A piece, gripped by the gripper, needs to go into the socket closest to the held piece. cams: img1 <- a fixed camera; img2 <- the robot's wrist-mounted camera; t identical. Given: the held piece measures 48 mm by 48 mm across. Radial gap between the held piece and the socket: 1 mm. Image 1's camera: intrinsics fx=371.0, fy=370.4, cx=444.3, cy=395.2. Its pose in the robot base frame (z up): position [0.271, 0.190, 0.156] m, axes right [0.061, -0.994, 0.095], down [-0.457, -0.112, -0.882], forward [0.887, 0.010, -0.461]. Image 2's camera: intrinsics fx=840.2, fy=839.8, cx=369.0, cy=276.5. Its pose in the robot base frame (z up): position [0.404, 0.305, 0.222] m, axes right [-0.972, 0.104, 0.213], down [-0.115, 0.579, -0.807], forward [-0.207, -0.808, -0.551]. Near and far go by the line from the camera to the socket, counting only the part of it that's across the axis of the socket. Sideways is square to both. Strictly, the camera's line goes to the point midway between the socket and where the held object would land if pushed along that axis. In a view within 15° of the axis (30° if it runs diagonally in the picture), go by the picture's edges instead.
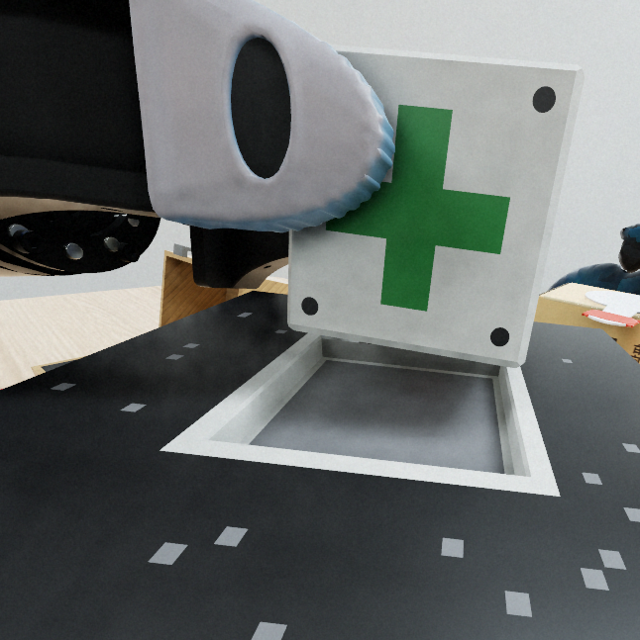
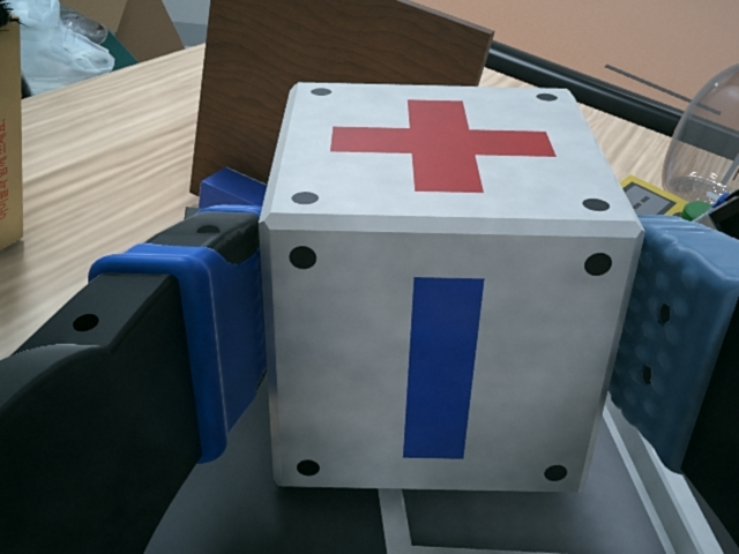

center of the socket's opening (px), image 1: (395, 385)
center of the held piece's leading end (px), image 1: (424, 336)
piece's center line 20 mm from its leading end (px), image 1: (435, 252)
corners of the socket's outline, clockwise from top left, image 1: (204, 438), (320, 336), (502, 356), (528, 475)
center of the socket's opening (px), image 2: (524, 436)
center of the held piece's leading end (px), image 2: (422, 391)
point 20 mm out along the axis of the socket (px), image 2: (561, 352)
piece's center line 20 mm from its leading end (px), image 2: (429, 299)
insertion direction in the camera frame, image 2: [-0.21, 0.81, 0.55]
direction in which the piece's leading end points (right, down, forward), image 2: [-0.02, 0.84, 0.55]
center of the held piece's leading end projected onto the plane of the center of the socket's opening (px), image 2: (415, 412)
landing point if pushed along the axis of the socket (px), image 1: (423, 354)
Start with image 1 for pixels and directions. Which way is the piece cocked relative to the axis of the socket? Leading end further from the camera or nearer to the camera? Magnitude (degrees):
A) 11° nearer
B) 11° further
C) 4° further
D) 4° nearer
A
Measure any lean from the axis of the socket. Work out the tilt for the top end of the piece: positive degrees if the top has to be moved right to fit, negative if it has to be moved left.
-3°
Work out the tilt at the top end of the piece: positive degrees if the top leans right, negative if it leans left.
+3°
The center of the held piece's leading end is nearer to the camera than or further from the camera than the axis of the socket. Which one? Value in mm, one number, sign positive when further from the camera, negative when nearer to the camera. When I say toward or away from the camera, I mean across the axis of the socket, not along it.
19.3
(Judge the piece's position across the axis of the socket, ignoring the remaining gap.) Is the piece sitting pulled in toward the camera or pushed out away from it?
Pushed out away from the camera, 19.3 mm.
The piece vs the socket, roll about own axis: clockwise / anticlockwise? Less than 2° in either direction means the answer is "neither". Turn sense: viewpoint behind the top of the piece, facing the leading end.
clockwise
